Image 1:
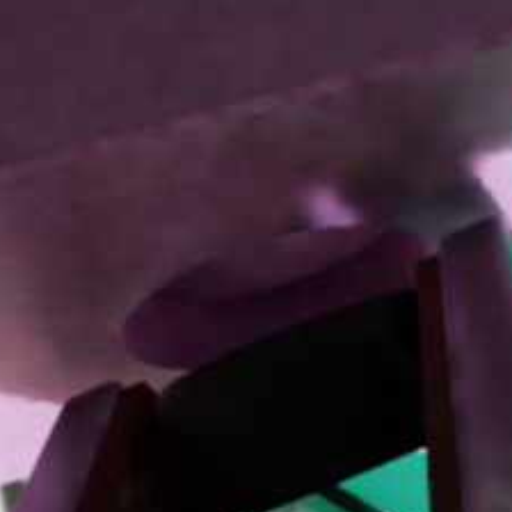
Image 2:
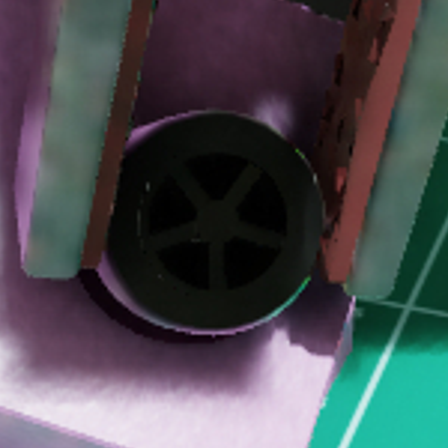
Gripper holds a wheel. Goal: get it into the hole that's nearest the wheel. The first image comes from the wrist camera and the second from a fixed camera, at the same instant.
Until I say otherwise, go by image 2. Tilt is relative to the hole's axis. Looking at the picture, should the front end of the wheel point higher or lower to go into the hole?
lower
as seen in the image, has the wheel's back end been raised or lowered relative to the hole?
it's been lowered.
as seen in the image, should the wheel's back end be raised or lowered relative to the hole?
it should be raised.
